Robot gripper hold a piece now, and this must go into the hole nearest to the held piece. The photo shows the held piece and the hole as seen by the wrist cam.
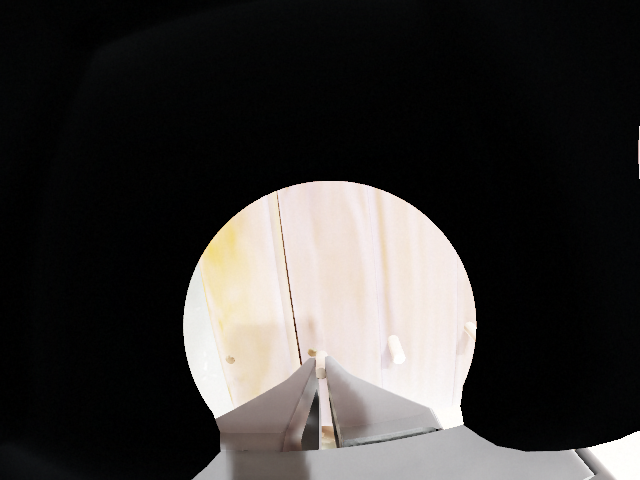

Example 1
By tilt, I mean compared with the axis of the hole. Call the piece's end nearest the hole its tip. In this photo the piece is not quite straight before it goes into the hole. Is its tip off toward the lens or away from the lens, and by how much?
Away from the lens, 16°

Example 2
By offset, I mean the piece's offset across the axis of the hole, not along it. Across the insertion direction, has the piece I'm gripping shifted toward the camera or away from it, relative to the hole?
It has shifted toward the camera.

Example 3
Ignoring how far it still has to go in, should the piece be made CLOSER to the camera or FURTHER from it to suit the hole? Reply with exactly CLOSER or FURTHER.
FURTHER

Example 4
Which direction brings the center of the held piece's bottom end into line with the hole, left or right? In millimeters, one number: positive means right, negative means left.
-4.7
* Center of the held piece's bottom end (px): (321, 355)
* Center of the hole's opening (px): (312, 352)
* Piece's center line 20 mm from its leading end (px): (321, 366)
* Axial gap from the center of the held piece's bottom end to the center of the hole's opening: 4.1 mm
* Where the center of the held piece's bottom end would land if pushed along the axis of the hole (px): (322, 351)
